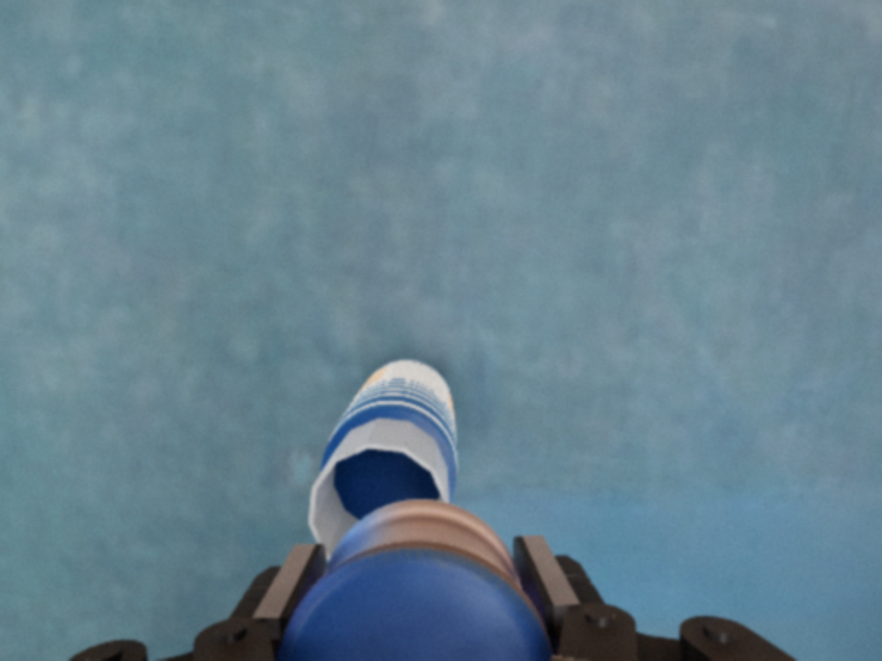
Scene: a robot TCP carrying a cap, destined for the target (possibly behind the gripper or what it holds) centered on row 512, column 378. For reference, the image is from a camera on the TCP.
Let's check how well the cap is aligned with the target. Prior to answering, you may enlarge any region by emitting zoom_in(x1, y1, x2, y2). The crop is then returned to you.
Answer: zoom_in(260, 291, 630, 661)
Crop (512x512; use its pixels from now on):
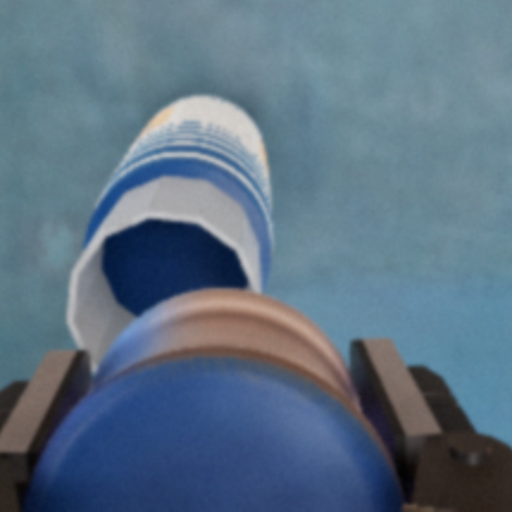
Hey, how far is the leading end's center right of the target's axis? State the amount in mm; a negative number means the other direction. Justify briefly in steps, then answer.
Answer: Leading end at (222, 427), target at (164, 307)
Gap along the axis ≈ 33.0 mm
Pushed straight on, it lands at (226, 347)
Its miss has a component of 67.5 px right
Scale that way ≈ 4.82 px/mm
Offset = 67.5 / 4.82 = 14.0 mm
So: 14.0
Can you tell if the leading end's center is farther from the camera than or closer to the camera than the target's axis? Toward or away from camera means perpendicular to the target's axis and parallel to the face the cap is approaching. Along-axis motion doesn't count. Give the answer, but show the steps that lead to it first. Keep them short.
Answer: Leading end at (222, 427), target at (164, 307)
Gap along the axis ≈ 33.0 mm
Pushed straight on, it lands at (226, 347)
Its miss has a component of 31.1 px farther from the camera
Scale that way ≈ 4.71 px/mm
Offset = 31.1 / 4.71 = 6.6 mm
So: farther
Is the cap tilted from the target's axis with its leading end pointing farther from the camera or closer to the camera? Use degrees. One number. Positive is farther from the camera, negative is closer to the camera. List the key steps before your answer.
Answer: Leading end at (222, 427)
20 mm back along its center line: (218, 485)
If it were straight, that would be at (219, 497)
The difference has a component of 11.1 px closer to the camera
At about 6.63 px/mm, that's 11.1 / 6.63 = 1.7 mm
Its tail end leans asin(1.7 / 20) = 5° that way, so its leading end points farther from the camera
So: 5
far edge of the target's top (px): (150, 401)
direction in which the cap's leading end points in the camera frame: [0.00, 0.02, 1.00]
